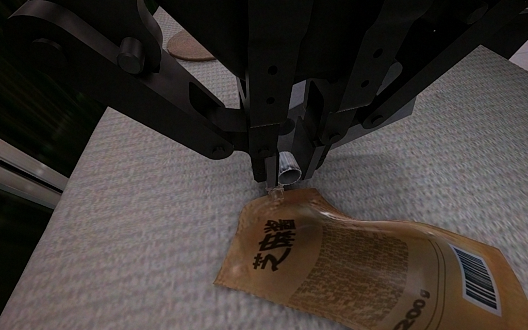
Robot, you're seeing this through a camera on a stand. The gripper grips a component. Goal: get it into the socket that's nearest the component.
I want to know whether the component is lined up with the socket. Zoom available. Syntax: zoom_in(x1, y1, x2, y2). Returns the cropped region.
zoom_in(240, 90, 340, 190)
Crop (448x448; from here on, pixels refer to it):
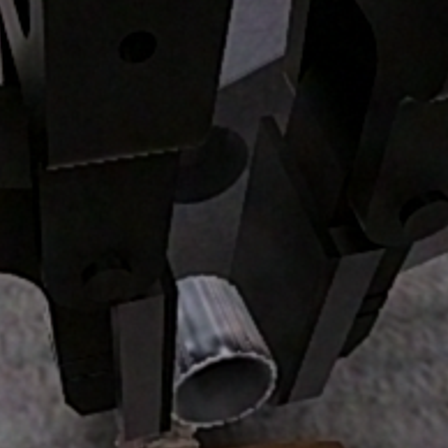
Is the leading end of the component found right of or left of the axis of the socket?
Left
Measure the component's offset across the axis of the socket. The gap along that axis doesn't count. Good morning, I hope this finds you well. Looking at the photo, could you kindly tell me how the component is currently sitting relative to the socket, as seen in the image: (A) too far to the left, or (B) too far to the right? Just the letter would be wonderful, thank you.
A
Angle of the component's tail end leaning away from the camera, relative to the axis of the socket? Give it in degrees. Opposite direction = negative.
-6
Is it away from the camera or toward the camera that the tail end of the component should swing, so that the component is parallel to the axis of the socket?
Away
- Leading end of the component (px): (189, 310)
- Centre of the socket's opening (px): (199, 166)
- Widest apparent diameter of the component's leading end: 104 px
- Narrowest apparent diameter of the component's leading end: 68 px
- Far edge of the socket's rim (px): (209, 199)
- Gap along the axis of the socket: 26.9 mm
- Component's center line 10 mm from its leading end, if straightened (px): (207, 365)
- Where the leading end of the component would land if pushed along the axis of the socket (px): (146, 184)
